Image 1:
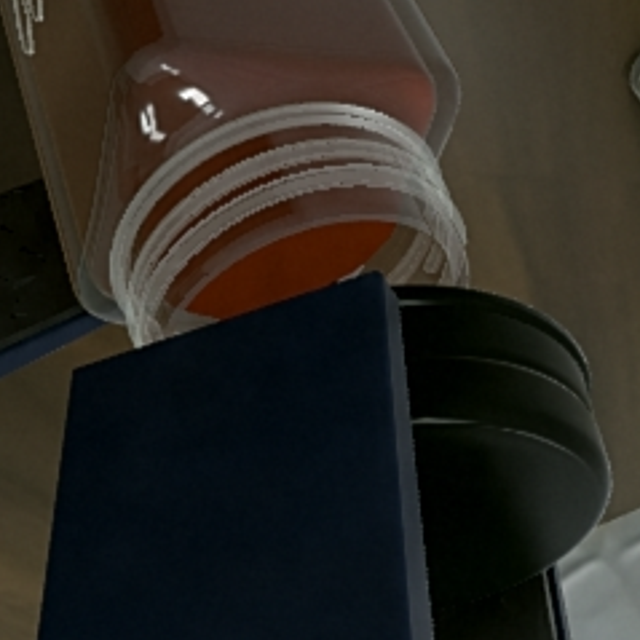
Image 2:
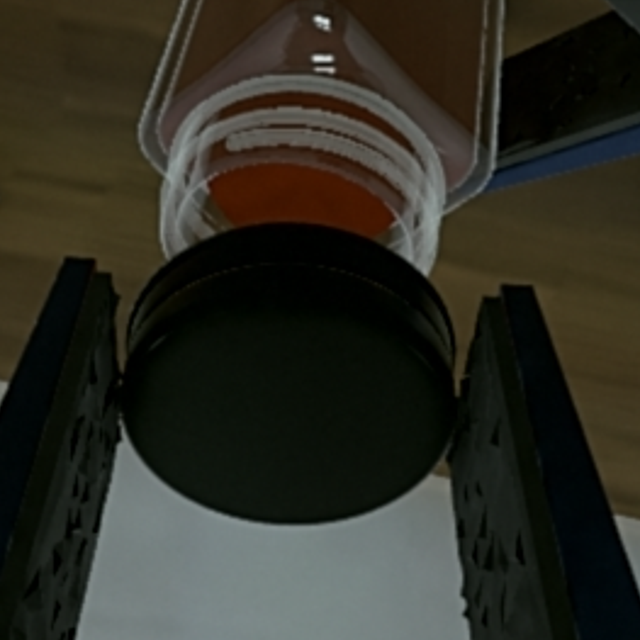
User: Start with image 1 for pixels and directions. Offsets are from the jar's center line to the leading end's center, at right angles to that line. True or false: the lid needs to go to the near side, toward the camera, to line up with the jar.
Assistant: False
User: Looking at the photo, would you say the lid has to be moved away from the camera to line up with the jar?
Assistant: Yes
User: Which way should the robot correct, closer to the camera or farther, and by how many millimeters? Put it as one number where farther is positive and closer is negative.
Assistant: +2.5 mm
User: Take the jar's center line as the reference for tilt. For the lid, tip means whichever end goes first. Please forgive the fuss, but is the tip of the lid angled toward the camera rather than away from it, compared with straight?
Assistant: No
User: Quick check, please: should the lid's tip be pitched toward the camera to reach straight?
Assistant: Yes
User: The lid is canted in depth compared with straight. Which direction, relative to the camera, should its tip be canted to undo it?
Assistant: Toward the camera
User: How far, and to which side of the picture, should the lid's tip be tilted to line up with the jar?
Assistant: 11° to the left
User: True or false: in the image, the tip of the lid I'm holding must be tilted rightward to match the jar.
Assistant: False
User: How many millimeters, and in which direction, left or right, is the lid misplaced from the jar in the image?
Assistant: 2.0 mm, right
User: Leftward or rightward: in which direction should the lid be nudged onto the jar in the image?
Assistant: Leftward
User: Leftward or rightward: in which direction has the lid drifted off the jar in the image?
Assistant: Rightward
